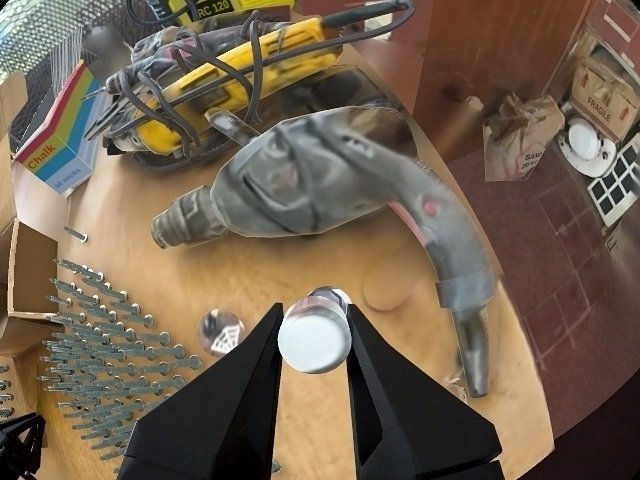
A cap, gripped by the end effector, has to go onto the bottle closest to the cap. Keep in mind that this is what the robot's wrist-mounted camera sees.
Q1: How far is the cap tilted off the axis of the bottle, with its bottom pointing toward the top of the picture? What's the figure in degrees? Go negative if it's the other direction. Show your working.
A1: Bottom at [315, 327]
20 mm back along its center line: [314, 343]
If it were straight, that would be at [308, 324]
The difference has a component of 19.2 px toward the bottom of the picture
At about 2.84 px/mm, that's 19.2 / 2.84 = 6.8 mm
Its top leans asin(6.8 / 20) = 20° that way, so its bottom points toward the top of the picture
=> +20
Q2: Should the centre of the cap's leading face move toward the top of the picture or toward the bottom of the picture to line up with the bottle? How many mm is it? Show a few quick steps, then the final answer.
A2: Bottom at [315, 327], bottle at [323, 306]
Gap along the axis ≈ 38.1 mm
Pushed straight on, it lands at [323, 330]
Its miss has a component of 24.5 px toward the bottom of the picture
Scale that way ≈ 1.76 px/mm
Offset = 24.5 / 1.76 = 13.9 mm
=> up, 13.9 mm
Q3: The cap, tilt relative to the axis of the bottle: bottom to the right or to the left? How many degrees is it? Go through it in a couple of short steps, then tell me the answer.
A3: Bottom at [315, 327]
20 mm back along its center line: [314, 343]
If it were straight, that would be at [308, 324]
The difference has a component of 5.5 px to the right
At about 2.88 px/mm, that's 5.5 / 2.88 = 1.9 mm
Its top leans asin(1.9 / 20) = 5° that way, so its bottom points to the left
=> left, 5°
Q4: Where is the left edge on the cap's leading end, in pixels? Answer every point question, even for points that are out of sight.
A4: [283, 327]
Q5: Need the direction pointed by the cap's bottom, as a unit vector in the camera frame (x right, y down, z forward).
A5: [0.00, 0.03, 1.00]
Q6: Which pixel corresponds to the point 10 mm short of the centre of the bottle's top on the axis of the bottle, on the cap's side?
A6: [322, 303]
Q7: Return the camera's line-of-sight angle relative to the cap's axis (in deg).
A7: 17°
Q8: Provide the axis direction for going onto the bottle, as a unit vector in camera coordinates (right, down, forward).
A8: [0.10, 0.36, 0.93]
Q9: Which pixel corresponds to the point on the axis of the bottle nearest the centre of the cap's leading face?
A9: [316, 294]
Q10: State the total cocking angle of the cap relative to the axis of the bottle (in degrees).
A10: 21°
